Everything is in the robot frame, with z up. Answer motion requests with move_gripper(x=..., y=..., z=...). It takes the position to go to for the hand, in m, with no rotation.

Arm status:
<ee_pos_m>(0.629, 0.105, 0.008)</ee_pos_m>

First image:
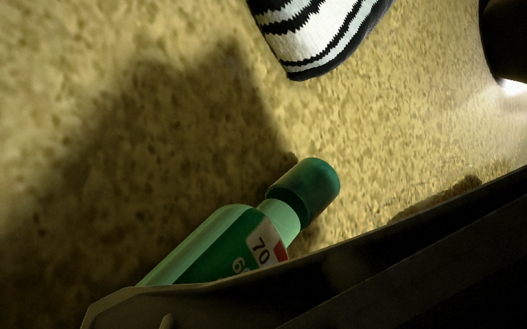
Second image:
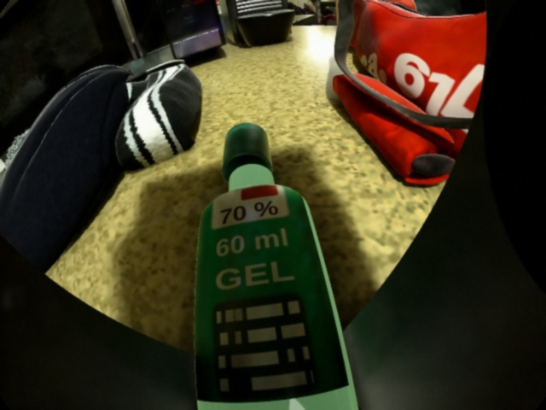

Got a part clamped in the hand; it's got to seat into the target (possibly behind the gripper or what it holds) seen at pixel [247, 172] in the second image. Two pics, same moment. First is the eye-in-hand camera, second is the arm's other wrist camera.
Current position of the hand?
(0.629, 0.105, 0.008)

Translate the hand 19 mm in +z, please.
move_gripper(x=0.629, y=0.105, z=0.027)
